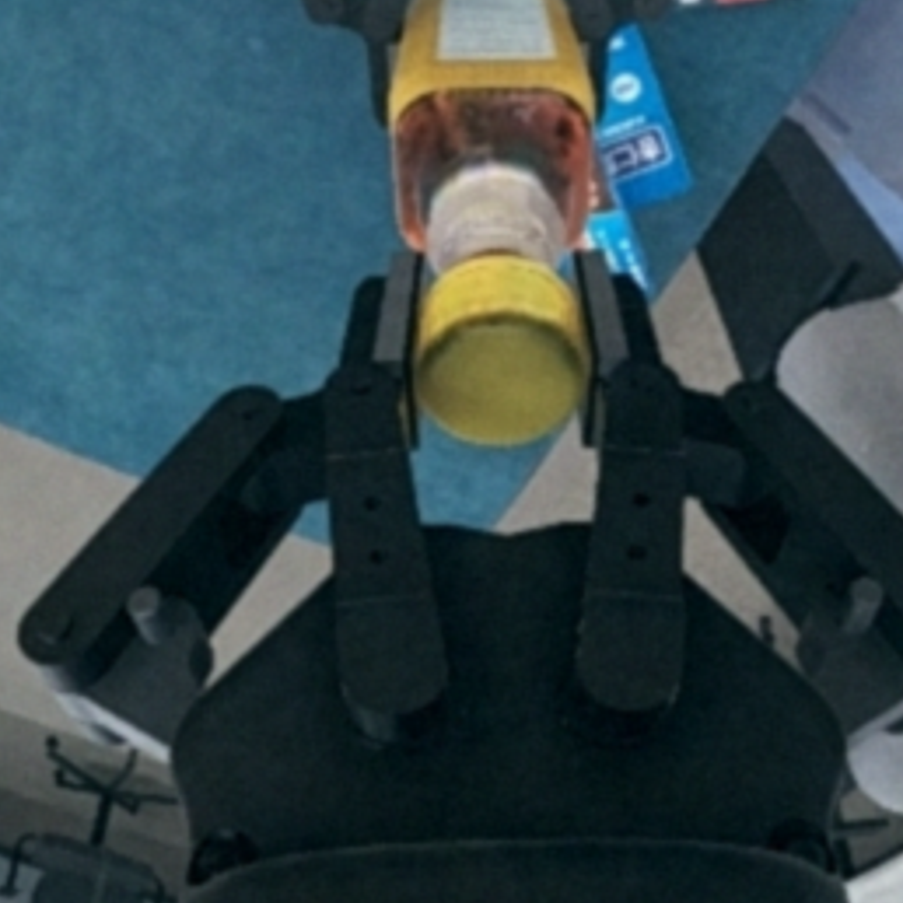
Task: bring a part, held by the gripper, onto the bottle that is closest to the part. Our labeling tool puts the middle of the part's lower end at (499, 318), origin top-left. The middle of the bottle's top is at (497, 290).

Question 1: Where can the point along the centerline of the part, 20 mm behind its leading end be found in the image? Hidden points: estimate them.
(501, 385)
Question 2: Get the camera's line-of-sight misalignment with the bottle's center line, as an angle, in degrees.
34.6 degrees
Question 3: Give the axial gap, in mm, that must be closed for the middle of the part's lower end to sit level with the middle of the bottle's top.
19.8 mm
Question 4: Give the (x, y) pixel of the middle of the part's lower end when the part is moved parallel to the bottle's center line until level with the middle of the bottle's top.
(497, 264)
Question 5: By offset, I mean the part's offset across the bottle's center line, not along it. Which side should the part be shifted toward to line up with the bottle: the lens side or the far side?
the far side
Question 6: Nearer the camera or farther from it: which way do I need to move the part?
Farther from it.
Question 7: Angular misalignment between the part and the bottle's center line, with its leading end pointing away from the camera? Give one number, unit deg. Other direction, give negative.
-0.6
